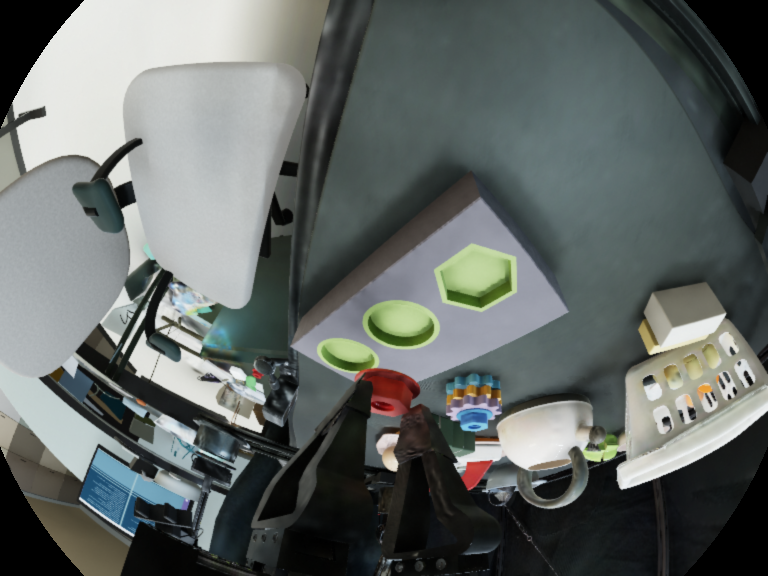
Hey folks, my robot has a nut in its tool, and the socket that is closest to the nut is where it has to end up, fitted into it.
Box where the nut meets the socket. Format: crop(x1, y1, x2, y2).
crop(310, 250, 480, 420)
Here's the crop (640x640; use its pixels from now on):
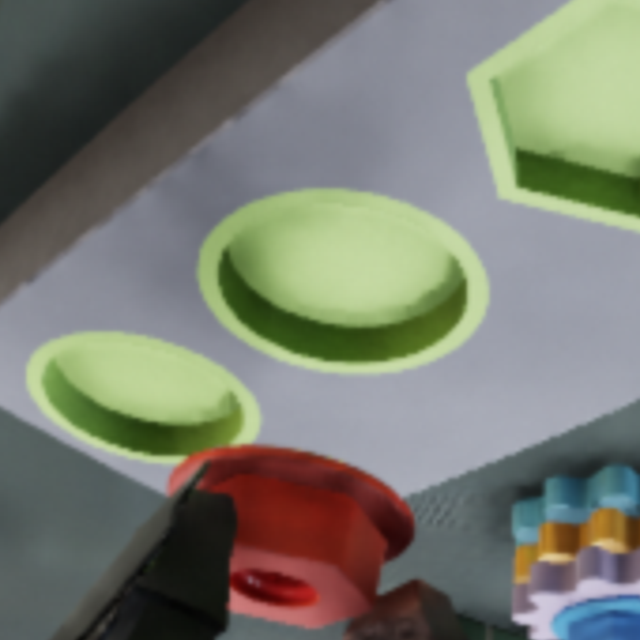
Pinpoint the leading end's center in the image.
(291, 505)
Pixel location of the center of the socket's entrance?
(341, 291)
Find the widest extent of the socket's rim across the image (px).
252
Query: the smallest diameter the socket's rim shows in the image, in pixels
156
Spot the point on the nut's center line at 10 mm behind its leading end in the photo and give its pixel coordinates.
(277, 570)
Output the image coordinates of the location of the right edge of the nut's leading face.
(415, 528)
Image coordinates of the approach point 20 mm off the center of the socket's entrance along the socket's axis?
(327, 401)
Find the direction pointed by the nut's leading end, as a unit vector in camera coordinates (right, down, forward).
[0.20, -0.68, 0.70]
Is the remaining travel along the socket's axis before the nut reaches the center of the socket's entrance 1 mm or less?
No
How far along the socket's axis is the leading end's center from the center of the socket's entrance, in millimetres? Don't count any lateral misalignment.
34.1 mm
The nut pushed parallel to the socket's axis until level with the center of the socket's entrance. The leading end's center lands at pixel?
(320, 313)
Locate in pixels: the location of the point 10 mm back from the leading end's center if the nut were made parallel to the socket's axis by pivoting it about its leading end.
(281, 570)
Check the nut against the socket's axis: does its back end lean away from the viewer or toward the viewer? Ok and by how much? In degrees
1° away
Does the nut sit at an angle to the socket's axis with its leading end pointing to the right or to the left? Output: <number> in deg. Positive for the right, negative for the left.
+3
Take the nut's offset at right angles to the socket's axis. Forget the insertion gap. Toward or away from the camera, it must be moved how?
Toward the camera
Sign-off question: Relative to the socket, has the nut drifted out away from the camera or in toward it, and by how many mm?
Out away from the camera, 6.3 mm
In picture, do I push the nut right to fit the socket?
Yes
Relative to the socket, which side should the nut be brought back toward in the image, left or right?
Right
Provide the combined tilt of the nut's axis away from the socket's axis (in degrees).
3
